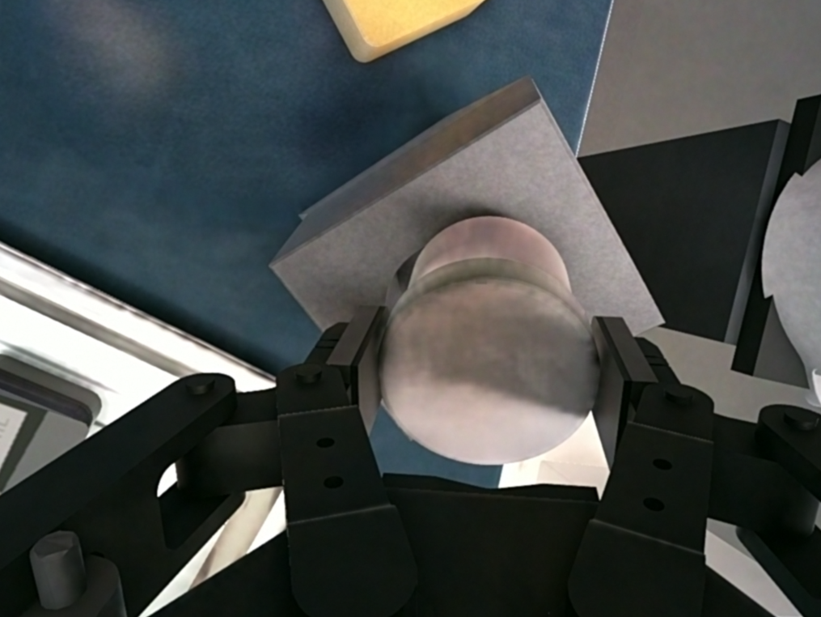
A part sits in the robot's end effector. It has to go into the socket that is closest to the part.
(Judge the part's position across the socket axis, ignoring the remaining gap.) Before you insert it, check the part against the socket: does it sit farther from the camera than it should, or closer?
Closer

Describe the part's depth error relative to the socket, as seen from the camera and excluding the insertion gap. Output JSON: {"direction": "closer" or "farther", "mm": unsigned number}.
{"direction": "closer", "mm": 14.1}

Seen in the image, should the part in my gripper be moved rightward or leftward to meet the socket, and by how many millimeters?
Leftward, 7.4 mm

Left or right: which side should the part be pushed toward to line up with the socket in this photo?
left
